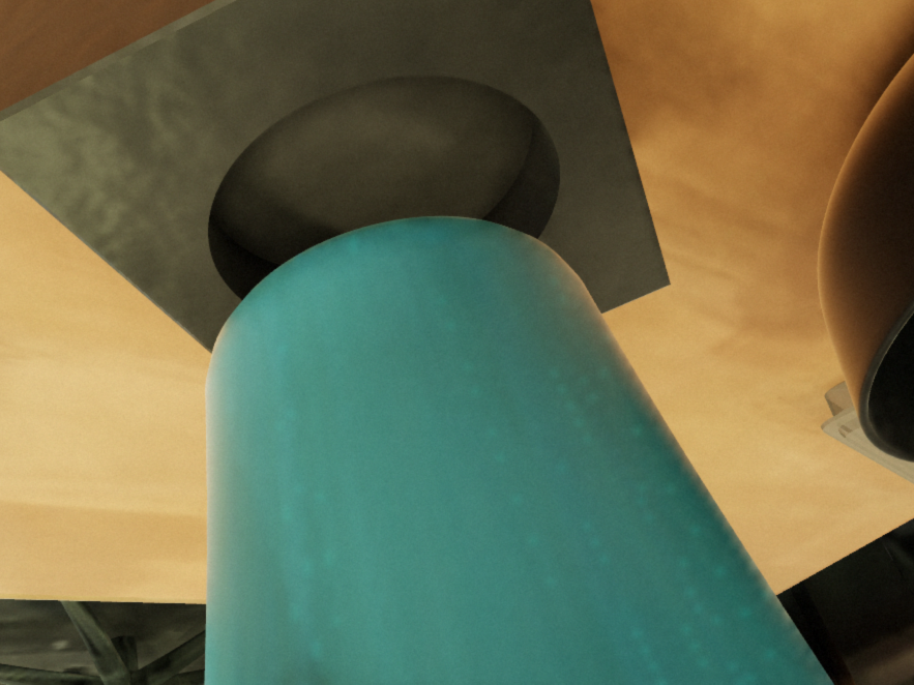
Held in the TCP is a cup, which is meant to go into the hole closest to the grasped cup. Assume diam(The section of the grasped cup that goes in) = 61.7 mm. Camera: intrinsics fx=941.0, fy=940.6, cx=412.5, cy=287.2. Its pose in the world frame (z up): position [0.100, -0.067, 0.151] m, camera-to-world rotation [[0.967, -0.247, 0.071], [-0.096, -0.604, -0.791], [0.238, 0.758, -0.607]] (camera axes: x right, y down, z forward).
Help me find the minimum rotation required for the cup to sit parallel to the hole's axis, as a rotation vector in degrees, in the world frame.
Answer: [0, 0, 0]
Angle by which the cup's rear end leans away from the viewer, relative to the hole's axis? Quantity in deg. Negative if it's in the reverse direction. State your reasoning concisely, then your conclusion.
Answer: Leading end at (393, 328)
50 mm back along its center line: (480, 638)
If it were straight, that would be at (482, 637)
The difference has a component of 0.6 px away from the viewer
At about 2.42 px/mm, that's 0.6 / 2.42 = 0.2 mm
Its rear end leans asin(0.2 / 50) = 0° that way
Final answer: 0
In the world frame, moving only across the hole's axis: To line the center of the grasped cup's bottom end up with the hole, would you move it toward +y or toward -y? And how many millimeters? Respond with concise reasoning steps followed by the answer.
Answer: Move to the right ≈ 4.6 mm, along [1.00, 0.07, 0.00]
Move away from the viewer ≈ 4.1 mm, along [0.07, -1.00, 0.00]
y: 4.6 × 0.07 + 4.1 × -1.0 = -3.8 mm
Final answer: -y, 3.8 mm
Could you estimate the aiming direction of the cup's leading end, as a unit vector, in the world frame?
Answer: [0.00, 0.01, -1.00]
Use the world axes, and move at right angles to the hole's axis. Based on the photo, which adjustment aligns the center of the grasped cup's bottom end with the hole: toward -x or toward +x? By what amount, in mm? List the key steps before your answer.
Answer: Move to the right ≈ 4.6 mm, along [1.00, 0.07, 0.00]
Move away from the viewer ≈ 4.1 mm, along [0.07, -1.00, 0.00]
x: 4.6 × 1.0 + 4.1 × 0.07 = 4.9 mm
Final answer: +x, 4.9 mm
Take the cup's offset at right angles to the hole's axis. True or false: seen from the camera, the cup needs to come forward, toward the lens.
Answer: False
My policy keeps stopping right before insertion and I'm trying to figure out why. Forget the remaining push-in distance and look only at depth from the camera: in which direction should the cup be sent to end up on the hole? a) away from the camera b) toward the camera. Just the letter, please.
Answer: a
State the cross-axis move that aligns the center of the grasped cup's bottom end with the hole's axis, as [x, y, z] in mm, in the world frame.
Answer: [4.9, -3.7, 0.0]
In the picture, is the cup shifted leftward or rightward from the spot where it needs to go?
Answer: It's shifted leftward.
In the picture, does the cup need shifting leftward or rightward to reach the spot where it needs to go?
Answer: It needs shifting rightward.
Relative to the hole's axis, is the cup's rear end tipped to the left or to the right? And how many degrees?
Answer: 0°
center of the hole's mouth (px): (389, 220)
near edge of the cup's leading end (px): (358, 220)
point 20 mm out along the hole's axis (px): (416, 306)
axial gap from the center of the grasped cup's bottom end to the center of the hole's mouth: 25.9 mm
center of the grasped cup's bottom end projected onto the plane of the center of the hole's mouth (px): (360, 213)
